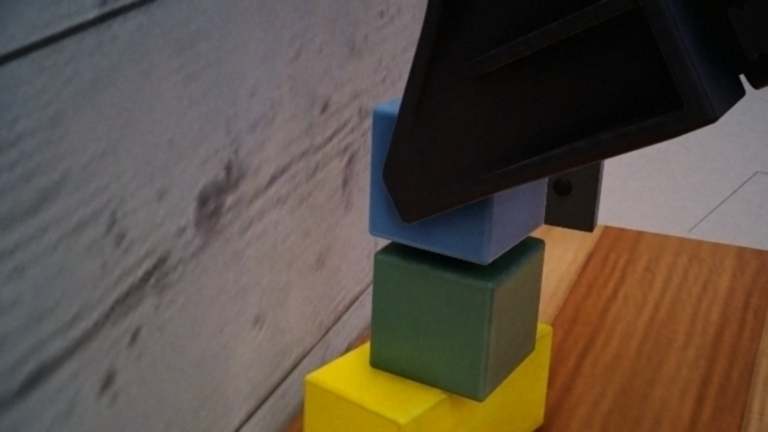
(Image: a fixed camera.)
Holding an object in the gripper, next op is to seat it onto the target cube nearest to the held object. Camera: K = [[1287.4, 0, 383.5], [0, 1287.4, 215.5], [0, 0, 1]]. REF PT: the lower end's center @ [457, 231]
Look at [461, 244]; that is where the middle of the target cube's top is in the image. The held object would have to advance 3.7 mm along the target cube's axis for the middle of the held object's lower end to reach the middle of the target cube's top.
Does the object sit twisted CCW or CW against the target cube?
It sits twisted 1.5° CW.

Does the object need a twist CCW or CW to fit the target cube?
It needs a 1.5° twist CCW.

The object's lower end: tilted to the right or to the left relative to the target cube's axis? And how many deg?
0.5° right

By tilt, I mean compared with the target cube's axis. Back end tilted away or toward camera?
away

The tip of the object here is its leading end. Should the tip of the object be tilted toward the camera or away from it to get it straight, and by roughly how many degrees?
Away from the camera, 2.1°

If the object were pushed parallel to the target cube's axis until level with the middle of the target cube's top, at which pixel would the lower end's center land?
[456, 246]

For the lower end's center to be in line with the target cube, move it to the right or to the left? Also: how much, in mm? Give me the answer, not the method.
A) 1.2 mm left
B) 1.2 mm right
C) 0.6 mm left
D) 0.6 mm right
B

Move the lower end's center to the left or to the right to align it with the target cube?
Right

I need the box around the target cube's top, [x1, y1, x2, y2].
[371, 209, 548, 285]

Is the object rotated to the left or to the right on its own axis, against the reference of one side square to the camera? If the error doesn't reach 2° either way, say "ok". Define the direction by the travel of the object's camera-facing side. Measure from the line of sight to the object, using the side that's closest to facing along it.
Left

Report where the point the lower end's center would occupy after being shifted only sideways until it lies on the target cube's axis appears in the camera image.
[462, 229]

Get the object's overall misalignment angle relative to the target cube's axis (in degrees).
2.1
